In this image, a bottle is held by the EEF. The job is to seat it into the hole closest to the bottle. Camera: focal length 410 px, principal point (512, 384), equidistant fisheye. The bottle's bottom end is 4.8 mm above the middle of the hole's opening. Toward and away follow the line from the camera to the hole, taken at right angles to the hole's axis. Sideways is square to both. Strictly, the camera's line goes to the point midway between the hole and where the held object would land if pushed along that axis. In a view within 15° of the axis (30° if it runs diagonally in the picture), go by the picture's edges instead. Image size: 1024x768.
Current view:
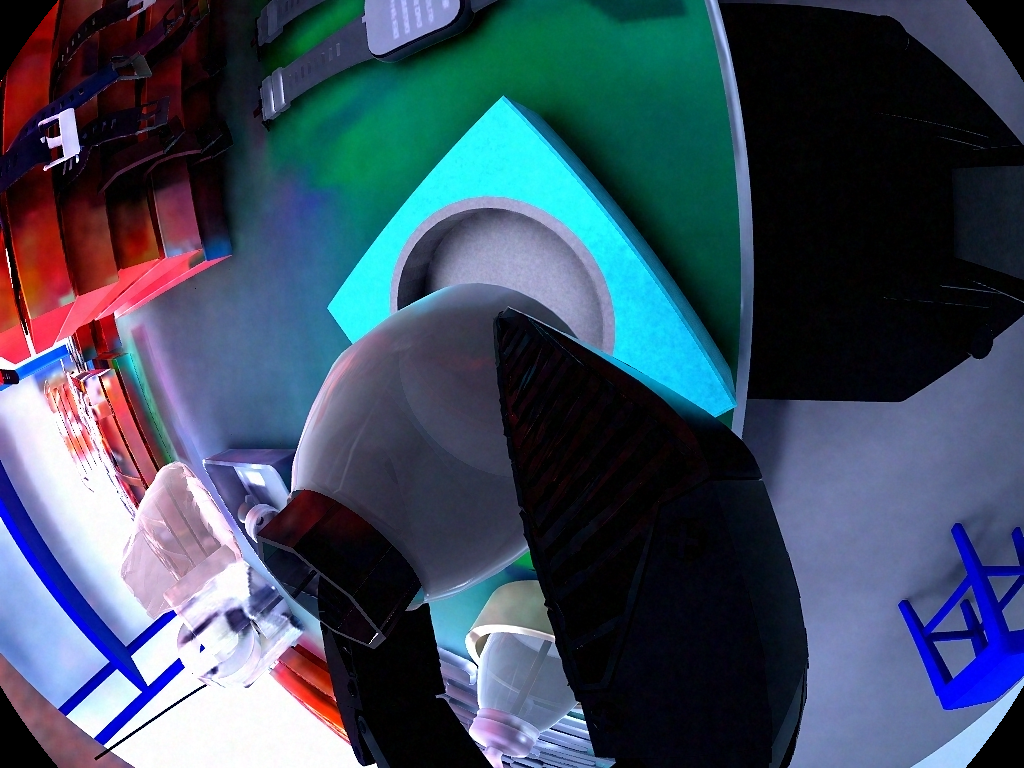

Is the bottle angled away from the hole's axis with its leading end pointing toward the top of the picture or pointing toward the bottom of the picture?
Up

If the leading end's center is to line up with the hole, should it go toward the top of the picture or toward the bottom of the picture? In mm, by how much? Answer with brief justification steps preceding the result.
Leading end at (491, 389), hole at (488, 324)
Gap along the axis ≈ 4.8 mm
Pushed straight in, it lands at (498, 383)
Its miss has a component of 52.4 px toward the bottom of the picture
Scale that way ≈ 3.29 px/mm
Offset = 52.4 / 3.29 = 15.9 mm
=> 15.9 mm up

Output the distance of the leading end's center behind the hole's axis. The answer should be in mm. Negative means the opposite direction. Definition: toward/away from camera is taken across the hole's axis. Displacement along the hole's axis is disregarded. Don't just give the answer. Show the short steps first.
Leading end at (491, 389), hole at (488, 324)
Gap along the axis ≈ 4.8 mm
Pushed straight in, it lands at (498, 383)
Its miss has a component of 28.0 px away from the viewer
Scale that way ≈ 2.75 px/mm
Offset = 28.0 / 2.75 = 10.2 mm
=> 10.2

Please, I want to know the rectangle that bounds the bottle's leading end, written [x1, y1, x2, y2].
[400, 281, 600, 475]

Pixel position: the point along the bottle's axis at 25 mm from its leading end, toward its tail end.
(453, 434)

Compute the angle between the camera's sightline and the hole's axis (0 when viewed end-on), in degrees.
32

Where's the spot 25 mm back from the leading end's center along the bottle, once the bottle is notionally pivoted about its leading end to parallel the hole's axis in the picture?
(448, 429)
